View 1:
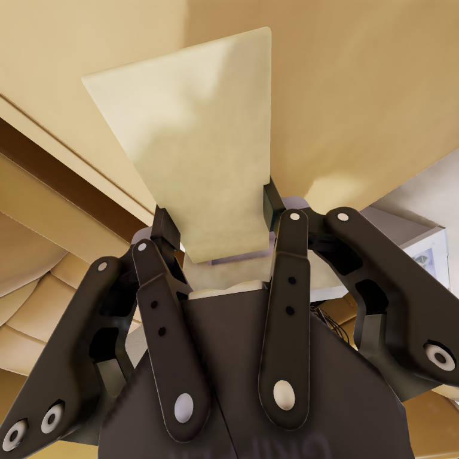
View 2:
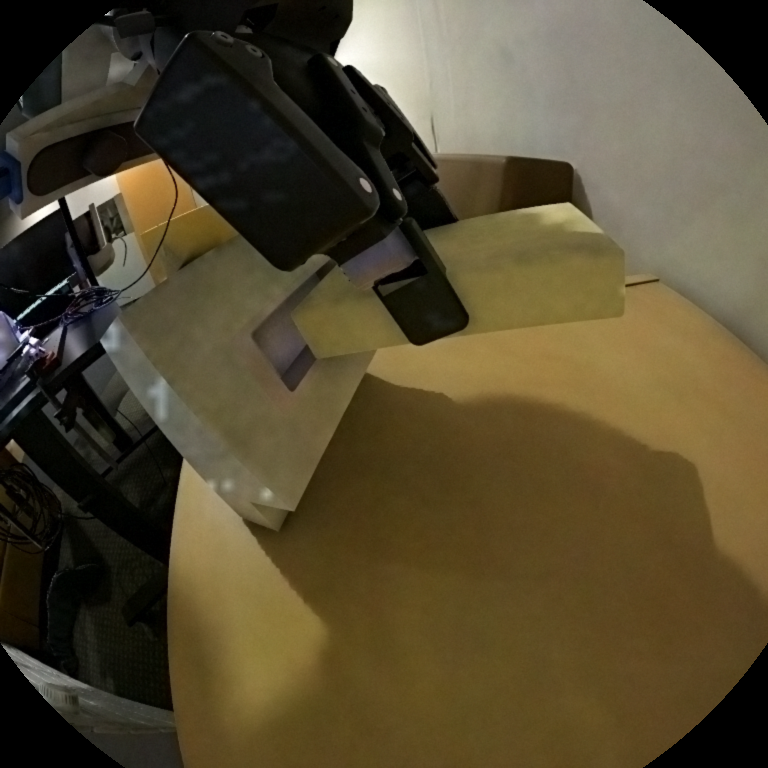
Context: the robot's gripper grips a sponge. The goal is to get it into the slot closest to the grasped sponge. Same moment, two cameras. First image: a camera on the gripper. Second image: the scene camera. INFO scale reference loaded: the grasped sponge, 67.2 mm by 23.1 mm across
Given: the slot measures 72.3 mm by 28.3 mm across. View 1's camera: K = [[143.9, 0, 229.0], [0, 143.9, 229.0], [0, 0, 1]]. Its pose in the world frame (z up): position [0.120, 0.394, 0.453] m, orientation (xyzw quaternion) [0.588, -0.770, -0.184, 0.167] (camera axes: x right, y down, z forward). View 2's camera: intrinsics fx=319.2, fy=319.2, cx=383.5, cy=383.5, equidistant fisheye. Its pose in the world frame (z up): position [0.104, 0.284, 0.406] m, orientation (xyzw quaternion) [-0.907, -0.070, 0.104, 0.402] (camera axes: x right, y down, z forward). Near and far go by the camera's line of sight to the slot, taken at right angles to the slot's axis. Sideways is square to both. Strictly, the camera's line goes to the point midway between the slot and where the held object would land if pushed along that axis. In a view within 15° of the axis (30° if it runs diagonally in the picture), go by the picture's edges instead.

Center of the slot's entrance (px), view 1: (246, 246)
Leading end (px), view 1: (229, 247)
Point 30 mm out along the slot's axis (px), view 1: (243, 223)
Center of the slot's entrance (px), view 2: (315, 313)
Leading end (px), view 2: (334, 297)
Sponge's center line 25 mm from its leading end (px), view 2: (382, 284)
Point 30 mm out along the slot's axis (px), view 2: (374, 295)
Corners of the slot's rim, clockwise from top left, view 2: (249, 334), (335, 255), (359, 301), (292, 394)
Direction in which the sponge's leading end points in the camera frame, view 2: [-0.89, 0.09, 0.44]
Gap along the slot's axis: 2 mm
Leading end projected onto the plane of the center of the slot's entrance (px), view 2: (330, 298)
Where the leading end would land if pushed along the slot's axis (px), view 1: (229, 248)
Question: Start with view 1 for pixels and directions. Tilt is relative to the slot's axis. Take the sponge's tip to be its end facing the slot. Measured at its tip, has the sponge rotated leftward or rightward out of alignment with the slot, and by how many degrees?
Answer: Rightward, 2°
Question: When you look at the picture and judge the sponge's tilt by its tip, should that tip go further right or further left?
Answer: The tip should go further left.
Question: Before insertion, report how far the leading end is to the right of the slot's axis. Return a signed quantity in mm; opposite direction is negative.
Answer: -15
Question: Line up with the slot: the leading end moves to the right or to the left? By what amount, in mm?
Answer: 15 mm right
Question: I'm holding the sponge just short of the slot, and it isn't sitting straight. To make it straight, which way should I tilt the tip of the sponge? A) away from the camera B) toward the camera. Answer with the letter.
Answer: A
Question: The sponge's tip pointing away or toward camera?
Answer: toward
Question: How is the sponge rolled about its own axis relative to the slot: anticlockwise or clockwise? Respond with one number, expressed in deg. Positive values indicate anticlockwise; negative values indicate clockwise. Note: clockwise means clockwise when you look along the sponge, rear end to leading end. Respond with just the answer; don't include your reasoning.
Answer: 1
